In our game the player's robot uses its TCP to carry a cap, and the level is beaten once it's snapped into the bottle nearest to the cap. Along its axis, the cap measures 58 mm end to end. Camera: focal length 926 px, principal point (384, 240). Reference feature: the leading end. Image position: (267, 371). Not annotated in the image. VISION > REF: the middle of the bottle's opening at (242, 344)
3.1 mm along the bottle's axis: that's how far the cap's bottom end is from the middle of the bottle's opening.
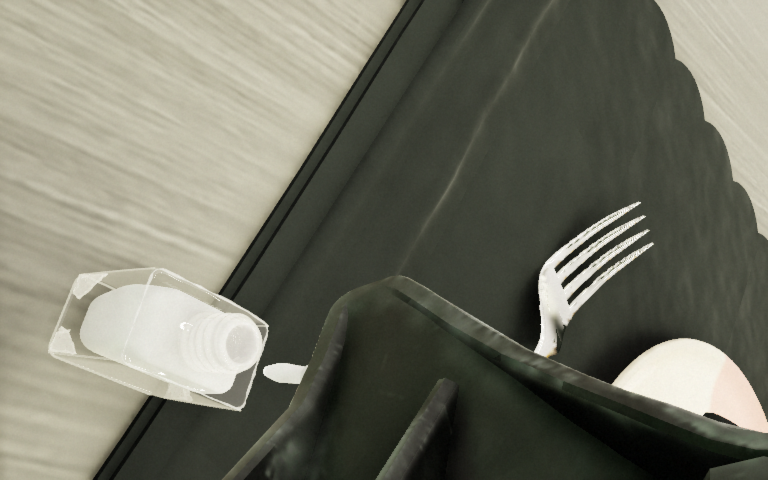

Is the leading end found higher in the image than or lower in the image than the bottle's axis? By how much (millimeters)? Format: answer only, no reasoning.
4.8 mm lower

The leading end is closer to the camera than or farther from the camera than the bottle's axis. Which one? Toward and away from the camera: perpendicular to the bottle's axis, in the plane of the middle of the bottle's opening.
farther

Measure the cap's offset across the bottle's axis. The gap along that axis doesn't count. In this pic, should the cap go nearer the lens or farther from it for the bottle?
Nearer

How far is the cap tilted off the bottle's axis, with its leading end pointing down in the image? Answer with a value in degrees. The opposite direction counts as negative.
-1

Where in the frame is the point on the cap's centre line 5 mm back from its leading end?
(284, 373)

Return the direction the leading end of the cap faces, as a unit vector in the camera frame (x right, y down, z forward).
[-0.71, 0.02, 0.70]

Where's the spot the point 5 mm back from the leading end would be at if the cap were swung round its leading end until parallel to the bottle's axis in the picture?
(284, 372)

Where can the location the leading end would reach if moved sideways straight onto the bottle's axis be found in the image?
(252, 344)

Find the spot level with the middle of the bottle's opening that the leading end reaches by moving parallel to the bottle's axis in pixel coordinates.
(257, 370)
